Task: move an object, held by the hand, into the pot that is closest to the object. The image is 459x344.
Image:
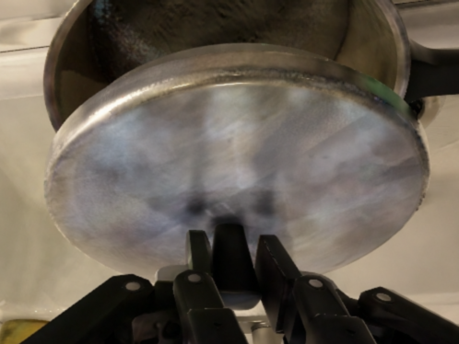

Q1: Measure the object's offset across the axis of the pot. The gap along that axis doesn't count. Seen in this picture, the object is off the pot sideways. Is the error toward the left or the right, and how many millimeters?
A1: Toward the right, 1 mm
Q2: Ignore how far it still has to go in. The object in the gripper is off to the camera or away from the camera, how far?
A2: Away from the camera, 11 mm.
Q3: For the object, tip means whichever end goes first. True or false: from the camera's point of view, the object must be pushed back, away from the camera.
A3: False
